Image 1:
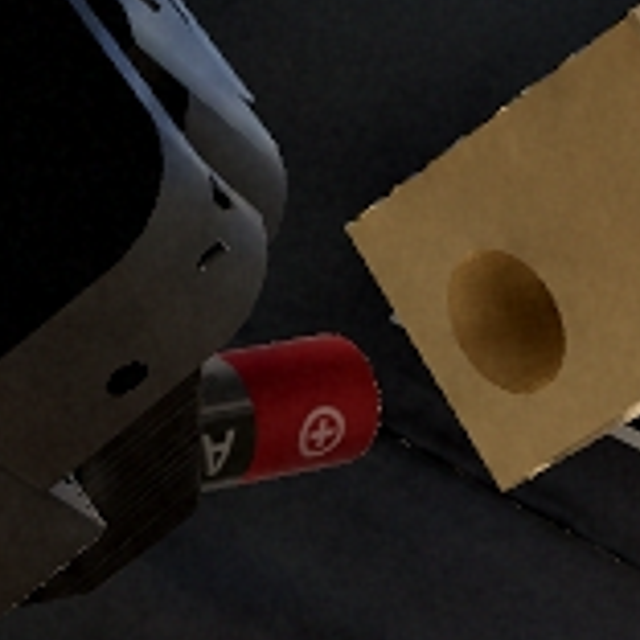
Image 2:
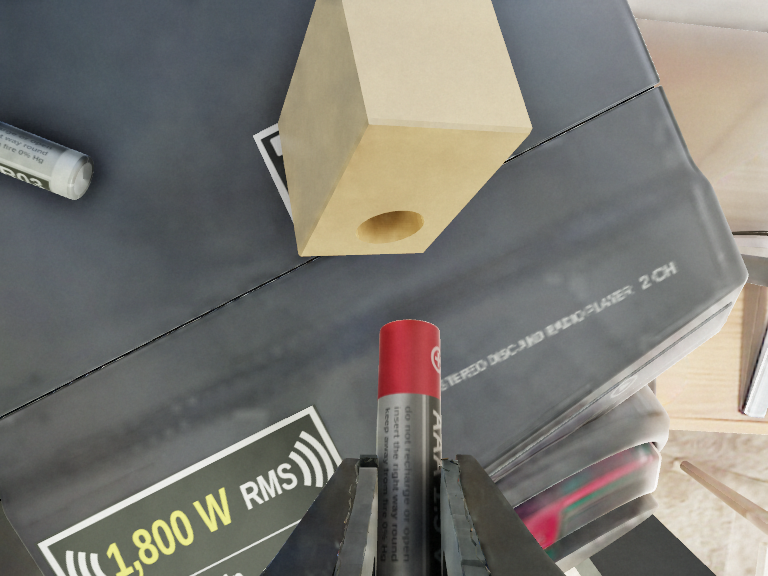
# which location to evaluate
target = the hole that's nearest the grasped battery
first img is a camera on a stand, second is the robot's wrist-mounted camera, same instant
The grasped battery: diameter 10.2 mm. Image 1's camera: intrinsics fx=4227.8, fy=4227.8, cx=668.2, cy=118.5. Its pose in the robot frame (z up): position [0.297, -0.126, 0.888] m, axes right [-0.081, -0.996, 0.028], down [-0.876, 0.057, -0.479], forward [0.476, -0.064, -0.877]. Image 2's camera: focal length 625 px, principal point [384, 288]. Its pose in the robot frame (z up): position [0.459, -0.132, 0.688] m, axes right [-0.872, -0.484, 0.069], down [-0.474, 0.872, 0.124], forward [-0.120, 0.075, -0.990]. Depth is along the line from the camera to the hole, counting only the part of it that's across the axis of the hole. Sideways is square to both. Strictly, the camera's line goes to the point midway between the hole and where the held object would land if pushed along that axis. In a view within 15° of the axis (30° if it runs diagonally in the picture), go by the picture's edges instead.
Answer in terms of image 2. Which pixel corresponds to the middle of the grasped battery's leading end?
[409, 322]
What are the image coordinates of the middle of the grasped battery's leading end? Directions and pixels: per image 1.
[353, 395]
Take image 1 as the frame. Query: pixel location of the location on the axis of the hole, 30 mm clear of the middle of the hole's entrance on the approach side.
[253, 454]
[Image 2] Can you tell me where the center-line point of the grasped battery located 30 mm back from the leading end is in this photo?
[408, 507]
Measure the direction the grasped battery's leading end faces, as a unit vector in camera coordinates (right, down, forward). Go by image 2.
[0.03, -0.90, 0.43]
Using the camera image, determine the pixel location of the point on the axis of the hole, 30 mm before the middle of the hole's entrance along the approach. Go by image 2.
[425, 388]
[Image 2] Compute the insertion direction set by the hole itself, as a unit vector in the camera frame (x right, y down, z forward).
[-0.19, -0.92, 0.34]
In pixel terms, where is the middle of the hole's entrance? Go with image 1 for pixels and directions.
[505, 321]
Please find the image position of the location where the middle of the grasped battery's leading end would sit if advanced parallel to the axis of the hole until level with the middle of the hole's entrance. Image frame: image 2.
[388, 226]
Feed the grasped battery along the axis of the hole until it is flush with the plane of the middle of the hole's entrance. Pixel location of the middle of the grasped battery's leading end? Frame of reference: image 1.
[506, 315]
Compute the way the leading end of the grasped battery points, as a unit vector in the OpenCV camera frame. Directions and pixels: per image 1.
[0.72, -0.10, 0.68]
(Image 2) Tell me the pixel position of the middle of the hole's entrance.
[390, 227]
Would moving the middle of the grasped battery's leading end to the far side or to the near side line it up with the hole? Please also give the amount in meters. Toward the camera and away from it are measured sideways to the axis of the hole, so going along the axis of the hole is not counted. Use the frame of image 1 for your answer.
far side, 0.0005 m
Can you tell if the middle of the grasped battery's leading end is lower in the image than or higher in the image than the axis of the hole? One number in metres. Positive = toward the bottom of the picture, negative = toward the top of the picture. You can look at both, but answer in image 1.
-0.0005
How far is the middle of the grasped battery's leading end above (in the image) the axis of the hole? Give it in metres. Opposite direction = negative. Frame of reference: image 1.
0.0005
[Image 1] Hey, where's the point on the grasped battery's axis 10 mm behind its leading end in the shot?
[254, 413]
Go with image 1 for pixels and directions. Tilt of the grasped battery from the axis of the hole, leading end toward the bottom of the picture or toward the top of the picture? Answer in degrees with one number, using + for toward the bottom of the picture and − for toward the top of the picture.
13
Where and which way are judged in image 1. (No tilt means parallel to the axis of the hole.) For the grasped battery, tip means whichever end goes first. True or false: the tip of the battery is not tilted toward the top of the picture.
True
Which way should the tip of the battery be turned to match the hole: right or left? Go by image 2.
Left
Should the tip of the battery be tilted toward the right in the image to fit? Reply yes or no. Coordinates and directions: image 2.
no
